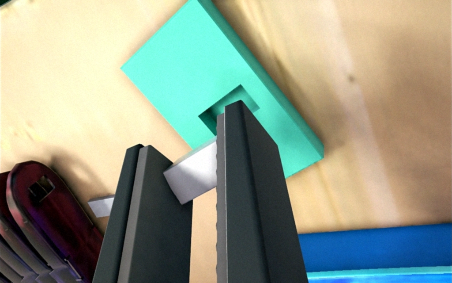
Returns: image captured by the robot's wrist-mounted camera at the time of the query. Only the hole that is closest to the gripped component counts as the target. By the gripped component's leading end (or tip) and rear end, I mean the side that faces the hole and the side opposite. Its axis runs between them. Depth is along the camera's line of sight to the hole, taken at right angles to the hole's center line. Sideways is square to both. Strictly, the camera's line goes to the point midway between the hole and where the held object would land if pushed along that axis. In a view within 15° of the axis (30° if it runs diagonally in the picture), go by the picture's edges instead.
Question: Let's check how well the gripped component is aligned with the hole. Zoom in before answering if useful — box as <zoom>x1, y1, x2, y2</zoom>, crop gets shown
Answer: <zoom>150, 40, 340, 230</zoom>
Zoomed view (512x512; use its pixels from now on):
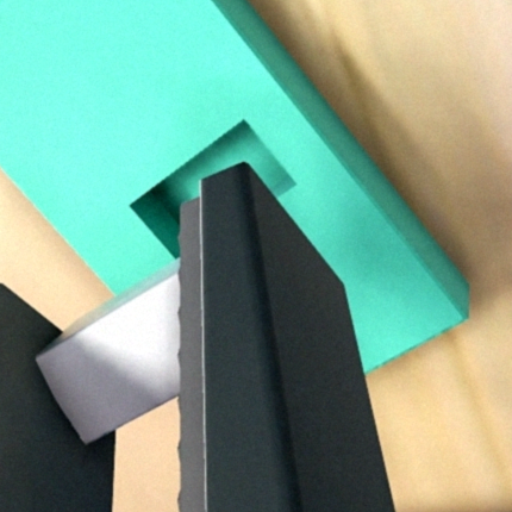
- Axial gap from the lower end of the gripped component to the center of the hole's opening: 31.2 mm
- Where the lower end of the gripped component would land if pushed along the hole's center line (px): [239, 195]
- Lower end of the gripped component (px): [175, 315]
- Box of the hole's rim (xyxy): [128, 119, 297, 264]
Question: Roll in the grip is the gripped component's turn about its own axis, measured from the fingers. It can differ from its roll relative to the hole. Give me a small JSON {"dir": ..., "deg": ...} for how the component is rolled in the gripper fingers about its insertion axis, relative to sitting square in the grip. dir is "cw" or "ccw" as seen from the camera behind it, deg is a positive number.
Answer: {"dir": "ccw", "deg": 9}
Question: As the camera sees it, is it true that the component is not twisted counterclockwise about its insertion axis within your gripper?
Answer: No
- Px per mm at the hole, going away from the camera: 6.8
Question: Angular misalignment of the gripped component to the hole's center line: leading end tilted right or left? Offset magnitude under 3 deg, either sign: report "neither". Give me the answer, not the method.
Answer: Right
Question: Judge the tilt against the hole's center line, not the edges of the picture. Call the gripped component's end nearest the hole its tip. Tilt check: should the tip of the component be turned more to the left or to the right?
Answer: left
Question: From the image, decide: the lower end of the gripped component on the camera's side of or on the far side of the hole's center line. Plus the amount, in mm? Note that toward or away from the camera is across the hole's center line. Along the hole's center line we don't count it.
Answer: Camera's side, 2.0 mm
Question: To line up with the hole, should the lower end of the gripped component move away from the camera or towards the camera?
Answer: Away
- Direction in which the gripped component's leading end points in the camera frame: [0.29, -0.30, 0.91]
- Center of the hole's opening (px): [210, 195]
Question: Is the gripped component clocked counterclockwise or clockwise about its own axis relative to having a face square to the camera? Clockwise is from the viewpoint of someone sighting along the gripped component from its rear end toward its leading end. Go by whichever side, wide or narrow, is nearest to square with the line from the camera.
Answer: Clockwise
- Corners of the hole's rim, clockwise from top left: [128, 205], [244, 119], [297, 184], [179, 264]
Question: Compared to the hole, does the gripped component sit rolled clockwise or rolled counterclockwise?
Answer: Clockwise
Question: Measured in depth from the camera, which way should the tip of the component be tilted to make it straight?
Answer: Toward the camera
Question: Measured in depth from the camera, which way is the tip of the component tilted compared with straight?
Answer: Away from the camera
